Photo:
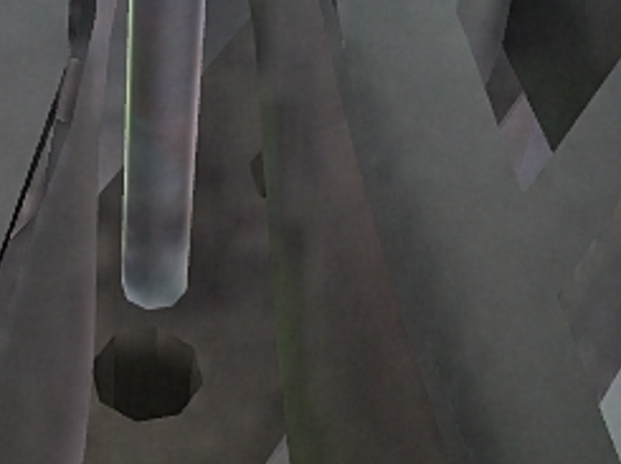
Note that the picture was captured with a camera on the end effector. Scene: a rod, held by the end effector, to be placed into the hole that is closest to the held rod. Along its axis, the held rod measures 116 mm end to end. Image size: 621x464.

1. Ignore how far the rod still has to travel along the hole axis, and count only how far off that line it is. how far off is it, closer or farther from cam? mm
farther, 6.8 mm
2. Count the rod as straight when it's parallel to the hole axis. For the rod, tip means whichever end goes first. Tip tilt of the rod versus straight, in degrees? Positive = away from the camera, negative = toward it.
-7°
